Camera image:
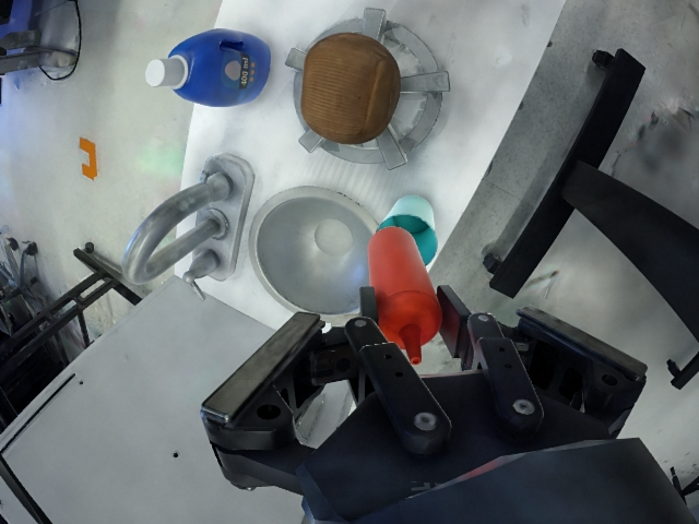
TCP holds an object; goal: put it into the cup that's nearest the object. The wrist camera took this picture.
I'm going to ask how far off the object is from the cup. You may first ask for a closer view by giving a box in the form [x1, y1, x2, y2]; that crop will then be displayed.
[190, 130, 450, 390]
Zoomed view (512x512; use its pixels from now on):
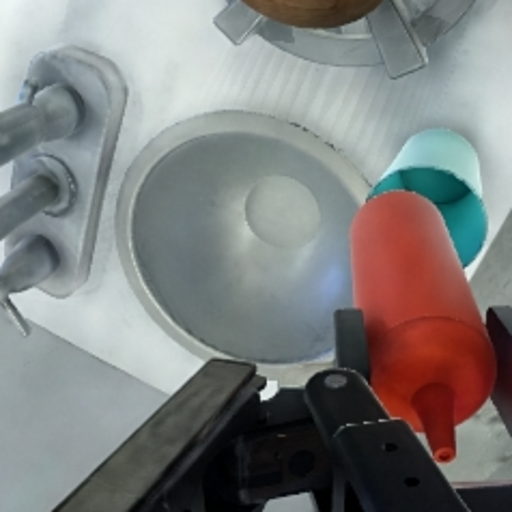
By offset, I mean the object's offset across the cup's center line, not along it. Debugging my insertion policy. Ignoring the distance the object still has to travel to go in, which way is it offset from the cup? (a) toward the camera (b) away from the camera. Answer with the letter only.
a
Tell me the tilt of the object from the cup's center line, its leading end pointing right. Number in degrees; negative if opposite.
-13
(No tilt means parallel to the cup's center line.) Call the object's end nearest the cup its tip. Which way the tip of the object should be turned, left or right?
It should be turned to the right.
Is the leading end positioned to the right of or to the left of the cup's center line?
Left
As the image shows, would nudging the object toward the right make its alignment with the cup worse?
No
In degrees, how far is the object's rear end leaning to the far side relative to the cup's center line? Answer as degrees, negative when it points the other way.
-4
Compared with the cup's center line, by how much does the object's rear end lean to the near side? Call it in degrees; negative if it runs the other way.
4
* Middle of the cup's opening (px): (424, 225)
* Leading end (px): (397, 233)
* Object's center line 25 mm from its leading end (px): (404, 265)
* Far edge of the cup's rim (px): (409, 275)
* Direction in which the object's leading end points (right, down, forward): [0.02, -0.46, 0.89]
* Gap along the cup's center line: 1.85 cm
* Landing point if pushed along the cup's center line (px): (404, 212)
